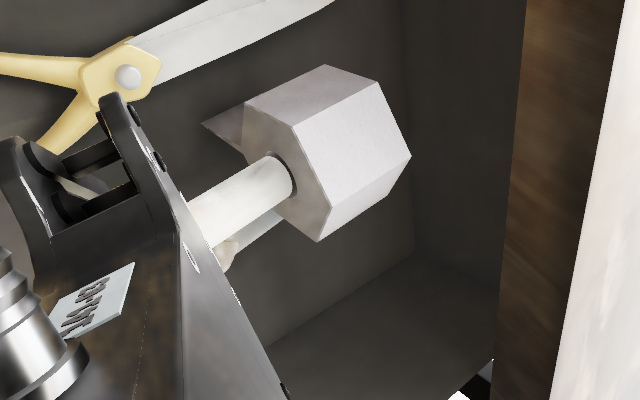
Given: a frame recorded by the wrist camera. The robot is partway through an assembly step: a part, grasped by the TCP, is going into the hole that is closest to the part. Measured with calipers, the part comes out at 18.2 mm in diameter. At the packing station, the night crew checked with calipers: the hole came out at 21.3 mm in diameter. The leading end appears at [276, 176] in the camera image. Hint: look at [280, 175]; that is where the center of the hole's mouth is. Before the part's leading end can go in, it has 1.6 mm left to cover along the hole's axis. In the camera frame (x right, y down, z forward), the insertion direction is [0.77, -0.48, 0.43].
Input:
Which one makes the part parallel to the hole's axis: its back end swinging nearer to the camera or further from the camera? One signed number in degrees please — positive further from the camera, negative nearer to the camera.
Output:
9.5
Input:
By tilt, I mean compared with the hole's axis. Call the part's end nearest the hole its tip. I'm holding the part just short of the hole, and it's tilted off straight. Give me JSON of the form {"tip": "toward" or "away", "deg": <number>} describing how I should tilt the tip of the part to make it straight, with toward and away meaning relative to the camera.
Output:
{"tip": "toward", "deg": 9.5}
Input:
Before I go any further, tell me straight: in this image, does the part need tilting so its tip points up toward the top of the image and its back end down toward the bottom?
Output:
No
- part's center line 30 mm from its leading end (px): [217, 214]
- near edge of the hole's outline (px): [290, 169]
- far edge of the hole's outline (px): [272, 180]
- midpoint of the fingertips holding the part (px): [176, 239]
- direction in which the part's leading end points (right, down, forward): [0.67, -0.48, 0.57]
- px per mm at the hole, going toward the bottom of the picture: 2.5
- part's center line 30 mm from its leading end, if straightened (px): [211, 214]
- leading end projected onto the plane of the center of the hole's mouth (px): [279, 174]
